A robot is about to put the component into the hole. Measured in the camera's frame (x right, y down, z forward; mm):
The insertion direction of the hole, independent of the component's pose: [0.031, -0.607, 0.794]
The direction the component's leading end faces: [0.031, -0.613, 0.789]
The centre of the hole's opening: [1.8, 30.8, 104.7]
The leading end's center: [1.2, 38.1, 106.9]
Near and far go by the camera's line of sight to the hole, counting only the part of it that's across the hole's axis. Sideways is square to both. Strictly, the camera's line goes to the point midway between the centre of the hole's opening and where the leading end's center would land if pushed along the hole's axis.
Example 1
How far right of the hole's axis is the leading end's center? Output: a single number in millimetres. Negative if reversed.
0

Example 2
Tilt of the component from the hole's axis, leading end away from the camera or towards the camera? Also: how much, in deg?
0°

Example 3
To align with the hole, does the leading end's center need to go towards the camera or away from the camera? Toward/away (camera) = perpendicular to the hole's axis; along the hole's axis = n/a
towards
